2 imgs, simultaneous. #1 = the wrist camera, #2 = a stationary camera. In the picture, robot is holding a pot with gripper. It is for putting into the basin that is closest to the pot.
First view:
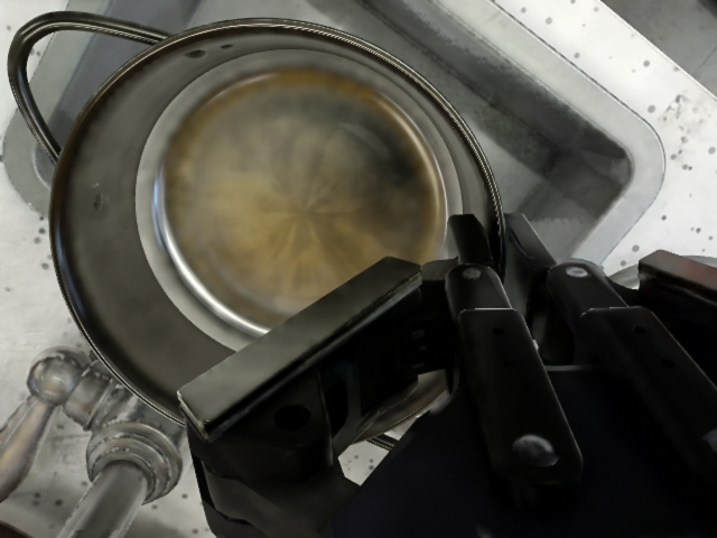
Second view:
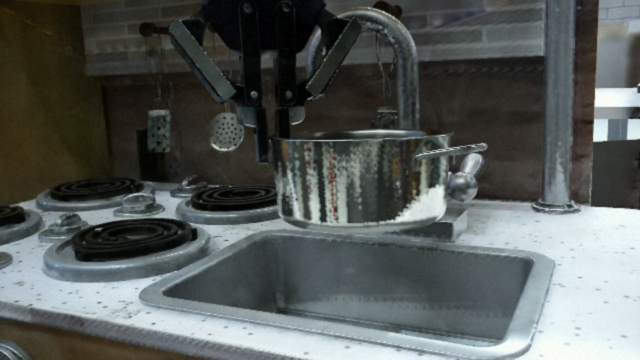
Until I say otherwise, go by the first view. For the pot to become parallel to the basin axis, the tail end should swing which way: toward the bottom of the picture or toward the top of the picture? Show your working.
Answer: Leading end at (303, 212)
50 mm back along its center line: (282, 253)
If it were straight, that would be at (285, 243)
The difference has a component of 9.9 px toward the bottom of the picture
At about 3.2 px/mm, that's 9.9 / 3.2 = 3.1 mm
Its tail end leans asin(3.1 / 50) = 4° that way, so its leading end points toward the top of the picture
Answer: Up
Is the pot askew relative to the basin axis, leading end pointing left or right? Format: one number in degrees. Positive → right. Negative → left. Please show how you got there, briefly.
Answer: Leading end at (303, 212)
50 mm back along its center line: (282, 253)
If it were straight, that would be at (285, 243)
The difference has a component of 4.0 px left
At about 3.3 px/mm, that's 4.0 / 3.3 = 1.2 mm
Its tail end leans asin(1.2 / 50) = 1° that way, so its leading end points right
Answer: 1
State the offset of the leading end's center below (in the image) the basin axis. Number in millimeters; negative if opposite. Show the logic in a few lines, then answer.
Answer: Leading end at (303, 212), basin at (332, 167)
Gap along the axis ≈ 35.8 mm
Pushed straight in, it lands at (311, 197)
Its miss has a component of 29.8 px toward the bottom of the picture
Scale that way ≈ 2.24 px/mm
Offset = 29.8 / 2.24 = 13.3 mm
Answer: 13.3
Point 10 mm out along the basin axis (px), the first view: (330, 170)
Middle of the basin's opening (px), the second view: (354, 275)
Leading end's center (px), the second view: (361, 220)
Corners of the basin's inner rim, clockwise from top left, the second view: (151, 295), (270, 232), (536, 256), (500, 349)
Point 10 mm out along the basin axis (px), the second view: (353, 261)
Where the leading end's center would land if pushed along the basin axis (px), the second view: (363, 268)
